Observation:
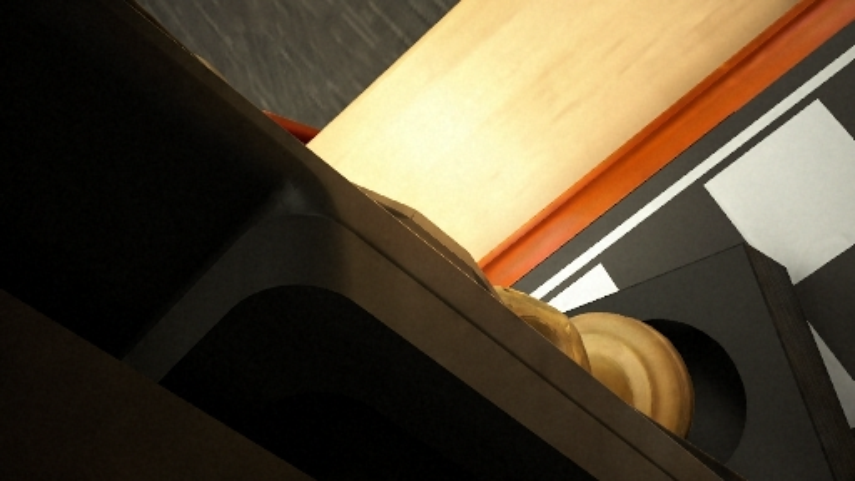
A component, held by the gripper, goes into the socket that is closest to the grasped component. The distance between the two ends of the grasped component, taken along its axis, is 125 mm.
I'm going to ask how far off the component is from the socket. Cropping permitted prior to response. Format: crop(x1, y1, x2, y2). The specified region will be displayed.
crop(455, 81, 855, 481)
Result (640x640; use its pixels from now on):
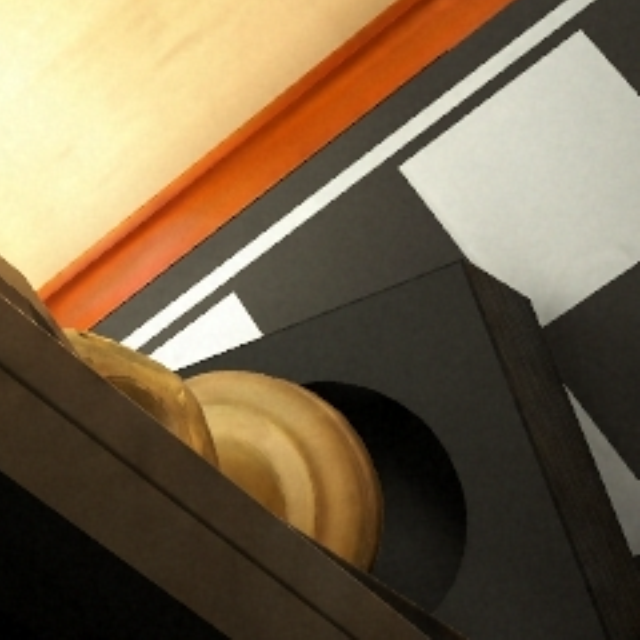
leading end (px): [249, 512]
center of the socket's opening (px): [329, 515]
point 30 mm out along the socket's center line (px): [256, 512]
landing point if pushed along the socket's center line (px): [329, 514]
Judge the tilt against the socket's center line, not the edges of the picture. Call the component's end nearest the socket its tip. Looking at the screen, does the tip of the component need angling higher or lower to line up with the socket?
Higher
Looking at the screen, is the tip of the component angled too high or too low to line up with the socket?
Too low
